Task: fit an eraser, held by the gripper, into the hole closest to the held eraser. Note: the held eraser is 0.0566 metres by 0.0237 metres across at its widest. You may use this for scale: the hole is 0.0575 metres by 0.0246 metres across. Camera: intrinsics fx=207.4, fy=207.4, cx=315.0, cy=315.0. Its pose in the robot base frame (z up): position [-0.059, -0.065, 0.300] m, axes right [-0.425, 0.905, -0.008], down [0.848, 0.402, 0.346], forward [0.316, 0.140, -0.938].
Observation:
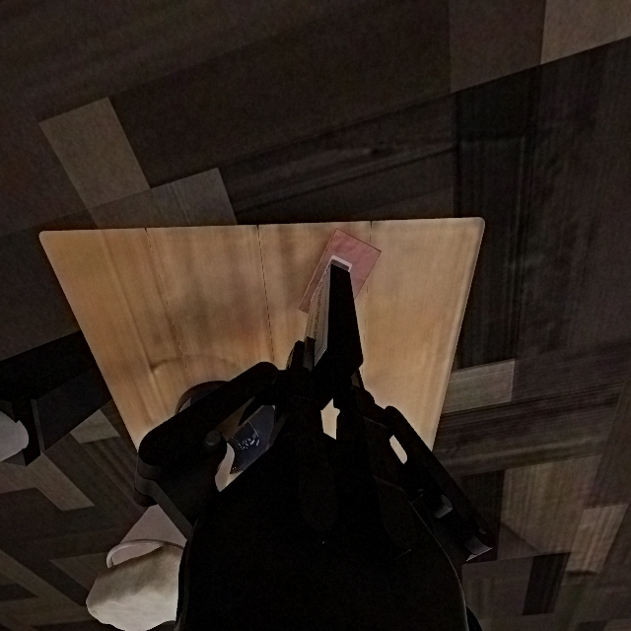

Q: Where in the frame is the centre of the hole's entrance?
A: (330, 283)
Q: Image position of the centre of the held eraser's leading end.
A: (329, 288)
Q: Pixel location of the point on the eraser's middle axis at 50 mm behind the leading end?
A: (327, 311)
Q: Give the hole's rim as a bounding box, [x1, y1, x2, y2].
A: [312, 258, 349, 306]
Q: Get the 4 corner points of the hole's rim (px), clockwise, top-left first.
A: (332, 258), (349, 267), (329, 306), (312, 299)
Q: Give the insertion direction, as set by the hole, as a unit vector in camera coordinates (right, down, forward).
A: [0.01, -0.35, 0.94]
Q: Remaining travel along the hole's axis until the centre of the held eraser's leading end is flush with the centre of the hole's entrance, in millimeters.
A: Can't tell exactly from nearly end-on: about 20 to 48 mm. A side view would help.
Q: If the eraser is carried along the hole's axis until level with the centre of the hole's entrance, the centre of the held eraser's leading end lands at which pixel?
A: (328, 283)
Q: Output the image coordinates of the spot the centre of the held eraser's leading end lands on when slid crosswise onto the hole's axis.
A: (332, 288)
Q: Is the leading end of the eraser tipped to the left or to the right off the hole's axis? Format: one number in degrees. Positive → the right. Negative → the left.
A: +4
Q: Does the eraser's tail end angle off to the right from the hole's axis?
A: no
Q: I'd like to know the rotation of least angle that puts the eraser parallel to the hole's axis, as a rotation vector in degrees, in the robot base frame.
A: [2, -14, 0]
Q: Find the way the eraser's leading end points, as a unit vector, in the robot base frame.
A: [-0.24, -0.04, -0.97]
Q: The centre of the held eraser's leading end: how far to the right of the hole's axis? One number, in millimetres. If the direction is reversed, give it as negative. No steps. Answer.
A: -3.4
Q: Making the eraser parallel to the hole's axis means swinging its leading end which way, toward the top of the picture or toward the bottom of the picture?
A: down
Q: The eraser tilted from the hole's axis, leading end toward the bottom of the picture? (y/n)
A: no
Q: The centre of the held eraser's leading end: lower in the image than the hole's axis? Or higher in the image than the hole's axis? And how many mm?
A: lower, 0.2 mm
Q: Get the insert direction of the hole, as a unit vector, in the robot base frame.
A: [0.00, 0.00, -1.00]
